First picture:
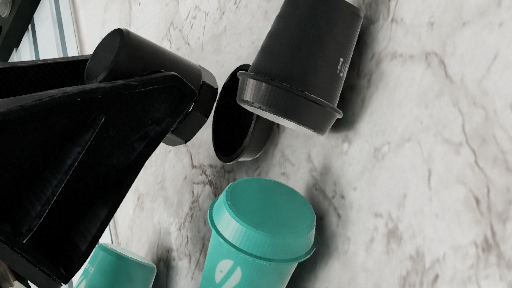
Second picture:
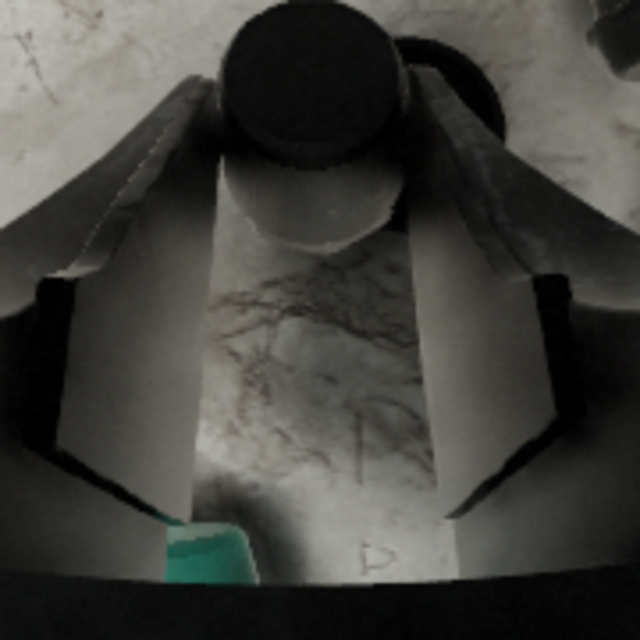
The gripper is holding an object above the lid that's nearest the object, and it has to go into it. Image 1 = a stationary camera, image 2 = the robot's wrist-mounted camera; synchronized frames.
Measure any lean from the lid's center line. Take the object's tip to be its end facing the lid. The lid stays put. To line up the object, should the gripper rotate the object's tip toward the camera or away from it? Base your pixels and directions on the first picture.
Rotate the tip 3° toward the camera.
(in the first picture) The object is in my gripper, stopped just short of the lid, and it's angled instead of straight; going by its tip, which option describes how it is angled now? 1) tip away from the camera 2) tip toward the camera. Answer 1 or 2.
1
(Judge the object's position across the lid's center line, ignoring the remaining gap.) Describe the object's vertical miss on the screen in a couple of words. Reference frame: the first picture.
Too far down
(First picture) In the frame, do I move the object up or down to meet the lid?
up
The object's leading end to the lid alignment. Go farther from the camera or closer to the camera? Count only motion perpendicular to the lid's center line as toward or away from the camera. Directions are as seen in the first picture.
Closer
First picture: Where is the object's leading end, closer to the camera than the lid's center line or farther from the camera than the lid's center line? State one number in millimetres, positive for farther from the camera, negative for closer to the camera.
18
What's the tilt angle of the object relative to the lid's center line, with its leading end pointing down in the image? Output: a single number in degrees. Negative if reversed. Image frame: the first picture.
16
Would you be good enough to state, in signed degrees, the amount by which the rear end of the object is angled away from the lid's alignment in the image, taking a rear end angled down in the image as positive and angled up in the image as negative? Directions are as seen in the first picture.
-16°
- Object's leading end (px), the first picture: (192, 110)
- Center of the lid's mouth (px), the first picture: (234, 113)
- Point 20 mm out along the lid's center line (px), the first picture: (184, 100)
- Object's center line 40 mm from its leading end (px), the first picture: (105, 57)
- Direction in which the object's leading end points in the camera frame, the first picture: [0.76, 0.46, 0.47]
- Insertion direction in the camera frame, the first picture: [0.87, 0.21, 0.44]
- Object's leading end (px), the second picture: (315, 169)
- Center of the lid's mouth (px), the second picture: (409, 134)
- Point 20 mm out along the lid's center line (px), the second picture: (422, 124)
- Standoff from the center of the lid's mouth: 8 mm
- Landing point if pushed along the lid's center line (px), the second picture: (315, 171)
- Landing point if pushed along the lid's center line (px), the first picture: (212, 115)
